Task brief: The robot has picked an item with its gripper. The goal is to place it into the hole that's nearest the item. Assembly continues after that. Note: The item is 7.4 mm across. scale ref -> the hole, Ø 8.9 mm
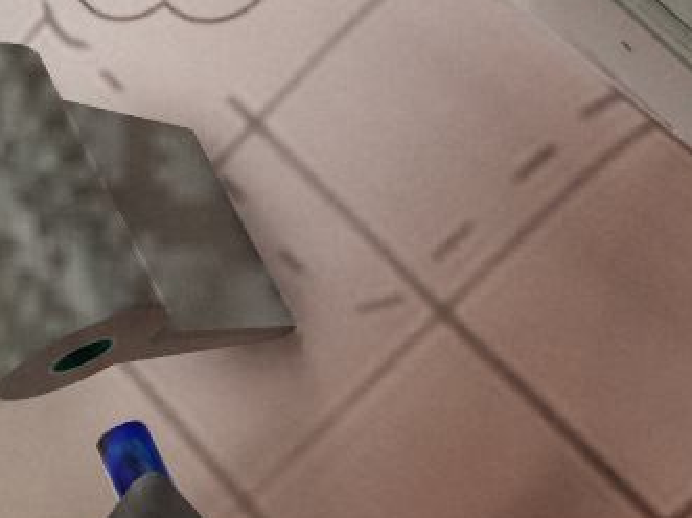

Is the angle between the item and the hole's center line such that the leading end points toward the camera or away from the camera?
away

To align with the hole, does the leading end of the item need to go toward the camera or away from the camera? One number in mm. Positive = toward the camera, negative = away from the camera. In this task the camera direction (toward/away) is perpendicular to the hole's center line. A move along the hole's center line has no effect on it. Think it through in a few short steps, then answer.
Leading end at [118, 432], hole at [82, 355]
Gap along the axis ≈ 12.1 mm
Pushed straight in, it lands at [80, 352]
Its miss has a component of 3.6 px toward the camera
Scale that way ≈ 1.81 px/mm
Offset = 3.6 / 1.81 = 2.0 mm
=> -2.0

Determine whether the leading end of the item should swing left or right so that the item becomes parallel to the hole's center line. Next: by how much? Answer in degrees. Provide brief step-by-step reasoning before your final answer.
Leading end at [118, 432]
10 mm back along its center line: [149, 499]
If it were straight, that would be at [151, 501]
The difference has a component of 0.8 px left
At about 7.72 px/mm, that's 0.8 / 7.72 = 0.1 mm
Its tail end leans asin(0.1 / 10) = 1° that way, so its leading end points right
=> 1° left
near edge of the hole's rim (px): [79, 348]
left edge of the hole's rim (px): [52, 370]
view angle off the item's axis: 71°
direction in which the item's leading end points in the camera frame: [-0.40, -0.82, 0.41]
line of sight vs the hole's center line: 76°
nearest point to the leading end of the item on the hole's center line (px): [120, 434]
